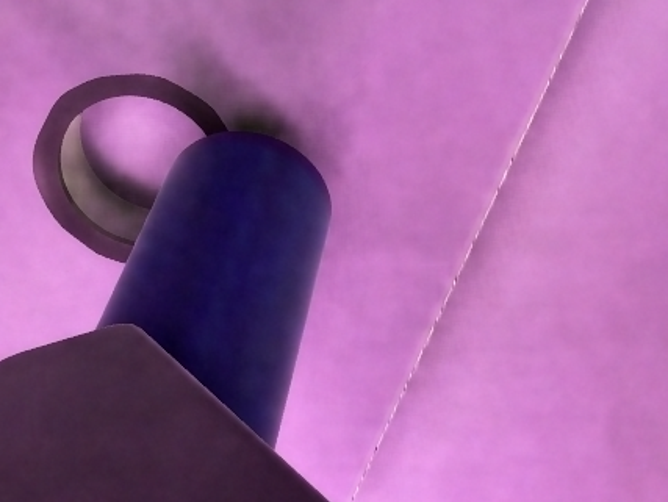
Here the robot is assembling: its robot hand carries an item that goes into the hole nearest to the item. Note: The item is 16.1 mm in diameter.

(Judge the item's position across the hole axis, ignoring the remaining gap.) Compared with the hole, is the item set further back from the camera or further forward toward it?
Further forward

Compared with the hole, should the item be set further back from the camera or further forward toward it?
Further back

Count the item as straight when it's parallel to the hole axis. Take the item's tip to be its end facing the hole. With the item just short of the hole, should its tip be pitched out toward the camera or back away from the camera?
Back away from the camera

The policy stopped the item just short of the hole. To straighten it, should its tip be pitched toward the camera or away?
Its tip should be pitched away from the camera.

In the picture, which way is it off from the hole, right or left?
right

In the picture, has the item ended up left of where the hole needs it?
No
